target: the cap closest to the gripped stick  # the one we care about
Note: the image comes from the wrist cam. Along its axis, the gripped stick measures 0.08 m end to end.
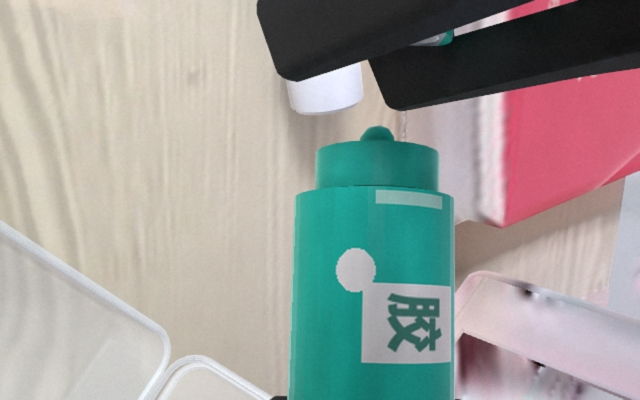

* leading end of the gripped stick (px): [377, 126]
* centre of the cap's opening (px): [373, 27]
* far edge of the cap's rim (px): [372, 38]
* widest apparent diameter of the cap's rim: 131 px
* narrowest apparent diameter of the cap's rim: 24 px
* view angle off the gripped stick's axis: 74.6°
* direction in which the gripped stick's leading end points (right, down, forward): [0.02, -0.99, 0.16]
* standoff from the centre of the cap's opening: 15 mm
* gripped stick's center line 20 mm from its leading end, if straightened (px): [354, 246]
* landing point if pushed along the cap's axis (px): [395, 31]
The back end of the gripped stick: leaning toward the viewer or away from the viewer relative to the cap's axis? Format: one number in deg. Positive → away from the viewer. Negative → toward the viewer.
-13.5
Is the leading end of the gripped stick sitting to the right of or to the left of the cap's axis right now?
right
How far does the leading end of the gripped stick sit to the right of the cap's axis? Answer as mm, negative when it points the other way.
4
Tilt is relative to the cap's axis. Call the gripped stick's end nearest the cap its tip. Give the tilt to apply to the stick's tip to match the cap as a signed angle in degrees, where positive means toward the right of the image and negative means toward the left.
+9.6°
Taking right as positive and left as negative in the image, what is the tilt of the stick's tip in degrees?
-9.6°
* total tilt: 16.5°
